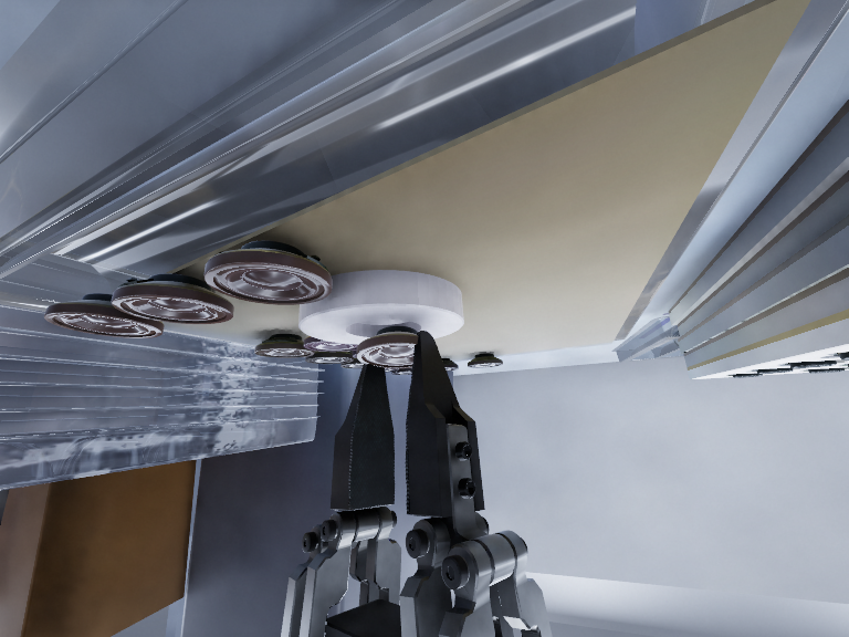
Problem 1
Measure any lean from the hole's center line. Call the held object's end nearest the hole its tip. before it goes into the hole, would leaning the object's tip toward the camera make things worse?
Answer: no

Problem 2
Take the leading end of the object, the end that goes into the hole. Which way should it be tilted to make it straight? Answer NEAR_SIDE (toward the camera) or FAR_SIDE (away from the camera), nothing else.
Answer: NEAR_SIDE

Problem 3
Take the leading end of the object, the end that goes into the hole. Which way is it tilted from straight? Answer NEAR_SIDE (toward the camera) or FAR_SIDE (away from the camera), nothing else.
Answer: FAR_SIDE

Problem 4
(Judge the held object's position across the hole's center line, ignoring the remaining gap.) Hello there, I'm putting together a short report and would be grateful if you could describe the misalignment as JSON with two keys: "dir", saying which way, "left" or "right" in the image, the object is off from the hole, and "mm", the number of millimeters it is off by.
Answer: {"dir": "right", "mm": 5.7}

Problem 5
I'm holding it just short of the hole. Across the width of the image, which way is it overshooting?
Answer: To the right.

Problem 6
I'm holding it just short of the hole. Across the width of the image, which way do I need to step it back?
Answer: To the left.

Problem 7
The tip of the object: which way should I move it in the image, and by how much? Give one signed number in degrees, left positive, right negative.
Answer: 2°

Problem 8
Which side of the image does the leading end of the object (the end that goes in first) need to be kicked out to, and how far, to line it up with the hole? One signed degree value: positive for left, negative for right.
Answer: 2°

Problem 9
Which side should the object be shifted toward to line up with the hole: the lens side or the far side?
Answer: the far side
